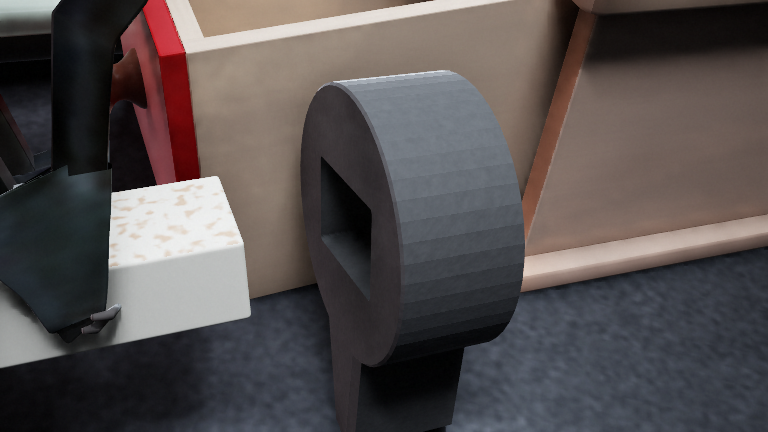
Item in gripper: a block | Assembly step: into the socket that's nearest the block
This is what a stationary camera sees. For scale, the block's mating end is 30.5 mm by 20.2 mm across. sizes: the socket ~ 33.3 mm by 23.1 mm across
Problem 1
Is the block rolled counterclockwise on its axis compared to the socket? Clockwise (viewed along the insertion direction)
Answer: No

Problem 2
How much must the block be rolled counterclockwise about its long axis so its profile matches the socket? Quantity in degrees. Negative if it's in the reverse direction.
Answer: +5

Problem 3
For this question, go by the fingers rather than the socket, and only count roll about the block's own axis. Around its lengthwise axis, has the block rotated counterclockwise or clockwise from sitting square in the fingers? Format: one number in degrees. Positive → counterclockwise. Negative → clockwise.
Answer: -21

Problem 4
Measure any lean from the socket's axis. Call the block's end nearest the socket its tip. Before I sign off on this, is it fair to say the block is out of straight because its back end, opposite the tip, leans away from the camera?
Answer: Yes

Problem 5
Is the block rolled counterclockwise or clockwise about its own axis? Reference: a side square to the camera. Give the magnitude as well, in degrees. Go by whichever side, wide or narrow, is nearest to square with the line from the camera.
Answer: 33° clockwise

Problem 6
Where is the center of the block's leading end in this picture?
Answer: [234, 244]

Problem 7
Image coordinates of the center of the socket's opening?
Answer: [344, 225]

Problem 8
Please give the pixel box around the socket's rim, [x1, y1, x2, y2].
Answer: [320, 155, 371, 302]

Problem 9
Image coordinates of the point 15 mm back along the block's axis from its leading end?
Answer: [167, 256]

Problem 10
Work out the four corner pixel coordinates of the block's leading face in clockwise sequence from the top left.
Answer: [218, 174], [244, 241], [252, 319], [226, 246]

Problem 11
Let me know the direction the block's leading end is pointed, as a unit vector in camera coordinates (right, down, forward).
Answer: [0.95, -0.17, 0.27]

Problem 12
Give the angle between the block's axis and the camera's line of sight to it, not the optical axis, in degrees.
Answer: 84

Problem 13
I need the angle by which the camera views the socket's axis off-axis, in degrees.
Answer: 72

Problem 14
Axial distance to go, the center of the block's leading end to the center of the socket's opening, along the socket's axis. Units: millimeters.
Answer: 26.3 mm

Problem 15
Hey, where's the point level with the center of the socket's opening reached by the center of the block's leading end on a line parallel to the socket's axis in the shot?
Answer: [343, 226]

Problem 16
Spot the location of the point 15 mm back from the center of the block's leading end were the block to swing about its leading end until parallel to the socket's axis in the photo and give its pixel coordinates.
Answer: [168, 255]
